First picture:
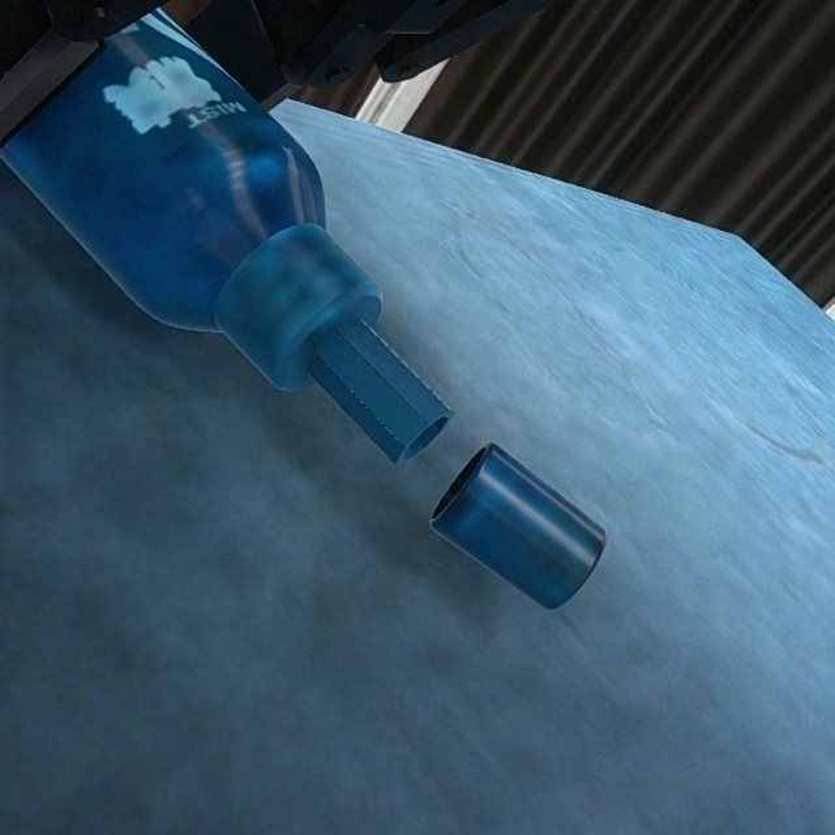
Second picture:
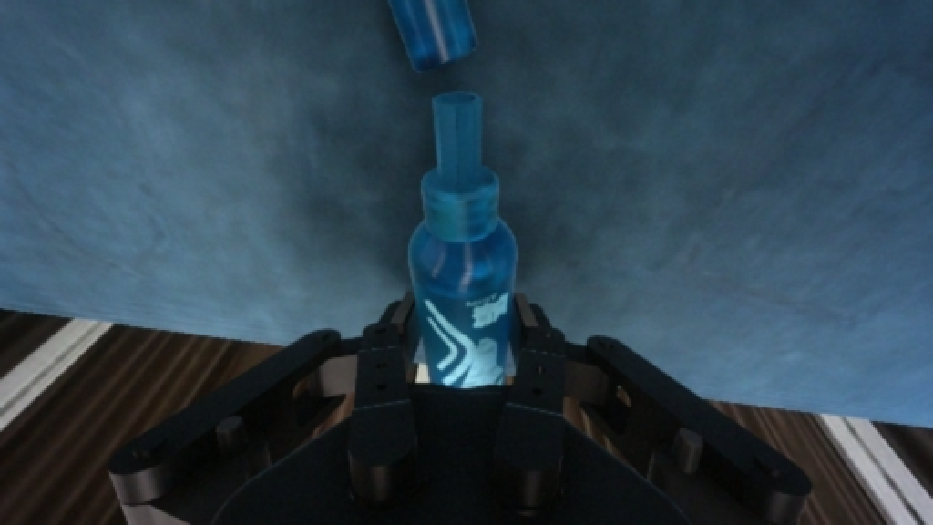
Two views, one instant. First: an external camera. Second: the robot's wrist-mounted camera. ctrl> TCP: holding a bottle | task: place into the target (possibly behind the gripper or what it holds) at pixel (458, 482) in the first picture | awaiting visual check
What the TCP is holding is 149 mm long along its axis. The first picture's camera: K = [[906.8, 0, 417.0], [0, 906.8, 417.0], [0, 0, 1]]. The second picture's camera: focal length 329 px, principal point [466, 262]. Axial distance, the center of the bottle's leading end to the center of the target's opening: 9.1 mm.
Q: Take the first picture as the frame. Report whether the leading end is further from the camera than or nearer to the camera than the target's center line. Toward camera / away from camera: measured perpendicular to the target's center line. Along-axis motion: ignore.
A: nearer
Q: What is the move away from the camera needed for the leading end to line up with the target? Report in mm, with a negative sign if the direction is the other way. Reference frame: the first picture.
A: +1.4
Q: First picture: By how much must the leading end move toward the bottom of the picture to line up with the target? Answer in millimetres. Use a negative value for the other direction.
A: +2.7
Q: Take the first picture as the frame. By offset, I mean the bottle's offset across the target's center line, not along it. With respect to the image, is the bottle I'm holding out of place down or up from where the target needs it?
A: up
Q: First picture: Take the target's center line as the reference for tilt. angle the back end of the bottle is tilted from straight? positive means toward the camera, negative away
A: -15°
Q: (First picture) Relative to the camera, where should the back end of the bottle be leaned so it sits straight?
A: Toward the camera
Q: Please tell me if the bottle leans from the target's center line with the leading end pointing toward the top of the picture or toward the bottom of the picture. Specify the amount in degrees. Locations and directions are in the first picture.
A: down, 9°
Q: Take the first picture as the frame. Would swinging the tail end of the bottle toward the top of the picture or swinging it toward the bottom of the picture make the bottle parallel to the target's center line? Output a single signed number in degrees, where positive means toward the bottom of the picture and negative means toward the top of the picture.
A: +9
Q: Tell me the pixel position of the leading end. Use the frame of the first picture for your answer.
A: [425, 438]
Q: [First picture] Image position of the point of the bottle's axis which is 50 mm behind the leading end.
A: [235, 242]
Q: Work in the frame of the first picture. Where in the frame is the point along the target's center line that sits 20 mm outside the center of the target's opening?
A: [363, 412]
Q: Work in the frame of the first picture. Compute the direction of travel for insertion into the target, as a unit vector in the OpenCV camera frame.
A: [0.80, 0.60, 0.03]
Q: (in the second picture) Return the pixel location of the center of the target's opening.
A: [446, 59]
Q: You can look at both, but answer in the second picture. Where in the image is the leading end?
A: [456, 98]
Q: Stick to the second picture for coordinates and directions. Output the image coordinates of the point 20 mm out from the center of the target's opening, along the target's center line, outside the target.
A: [469, 132]
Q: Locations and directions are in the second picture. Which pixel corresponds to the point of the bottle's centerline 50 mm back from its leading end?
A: [462, 243]
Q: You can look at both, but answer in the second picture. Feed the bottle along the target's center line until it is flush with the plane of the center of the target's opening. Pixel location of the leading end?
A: [445, 61]
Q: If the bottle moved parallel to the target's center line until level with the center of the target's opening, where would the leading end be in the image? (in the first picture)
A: [469, 470]
